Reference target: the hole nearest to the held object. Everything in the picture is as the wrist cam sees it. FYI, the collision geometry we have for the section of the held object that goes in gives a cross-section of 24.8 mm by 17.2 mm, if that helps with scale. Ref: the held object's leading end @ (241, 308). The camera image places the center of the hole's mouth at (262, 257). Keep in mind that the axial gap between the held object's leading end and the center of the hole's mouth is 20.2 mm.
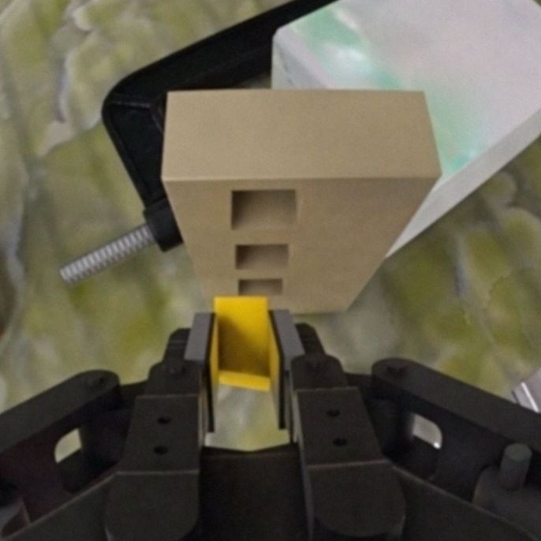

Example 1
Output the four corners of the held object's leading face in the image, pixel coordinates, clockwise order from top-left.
(214, 296), (267, 295), (265, 319), (219, 319)

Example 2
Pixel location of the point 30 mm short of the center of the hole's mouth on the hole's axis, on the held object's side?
(264, 339)

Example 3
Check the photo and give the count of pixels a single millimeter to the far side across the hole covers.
0.9

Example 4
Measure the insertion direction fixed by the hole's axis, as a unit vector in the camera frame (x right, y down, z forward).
[0.01, -0.91, 0.41]

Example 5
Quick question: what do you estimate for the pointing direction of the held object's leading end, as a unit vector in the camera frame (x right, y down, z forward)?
[0.02, -0.87, 0.49]

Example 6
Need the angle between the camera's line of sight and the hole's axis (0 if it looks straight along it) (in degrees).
71.2°

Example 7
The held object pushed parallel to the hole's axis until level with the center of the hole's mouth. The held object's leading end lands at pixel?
(241, 252)

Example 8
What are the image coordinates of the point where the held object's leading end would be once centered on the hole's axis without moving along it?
(263, 311)

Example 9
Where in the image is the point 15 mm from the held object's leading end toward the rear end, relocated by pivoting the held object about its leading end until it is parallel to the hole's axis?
(241, 351)

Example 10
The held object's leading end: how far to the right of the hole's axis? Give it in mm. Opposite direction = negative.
-7.6

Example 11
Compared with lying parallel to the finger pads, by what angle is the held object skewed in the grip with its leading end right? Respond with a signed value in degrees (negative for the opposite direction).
2.2

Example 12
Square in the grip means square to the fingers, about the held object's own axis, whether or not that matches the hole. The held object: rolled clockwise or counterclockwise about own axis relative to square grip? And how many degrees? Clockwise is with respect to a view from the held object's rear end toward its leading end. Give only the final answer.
counterclockwise, 0.9°

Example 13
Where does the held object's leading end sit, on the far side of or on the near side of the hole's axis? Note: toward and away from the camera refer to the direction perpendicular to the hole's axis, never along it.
near side

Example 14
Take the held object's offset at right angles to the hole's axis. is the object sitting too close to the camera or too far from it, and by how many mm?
too close to the camera, 5.6 mm

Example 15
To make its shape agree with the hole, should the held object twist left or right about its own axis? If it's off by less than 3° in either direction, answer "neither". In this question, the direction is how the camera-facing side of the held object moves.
neither

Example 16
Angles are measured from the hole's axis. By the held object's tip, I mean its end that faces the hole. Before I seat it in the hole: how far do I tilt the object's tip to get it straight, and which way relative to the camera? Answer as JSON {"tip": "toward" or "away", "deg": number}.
{"tip": "toward", "deg": 5.5}

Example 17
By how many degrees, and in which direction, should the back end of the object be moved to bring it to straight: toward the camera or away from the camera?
5.5°, away from the camera
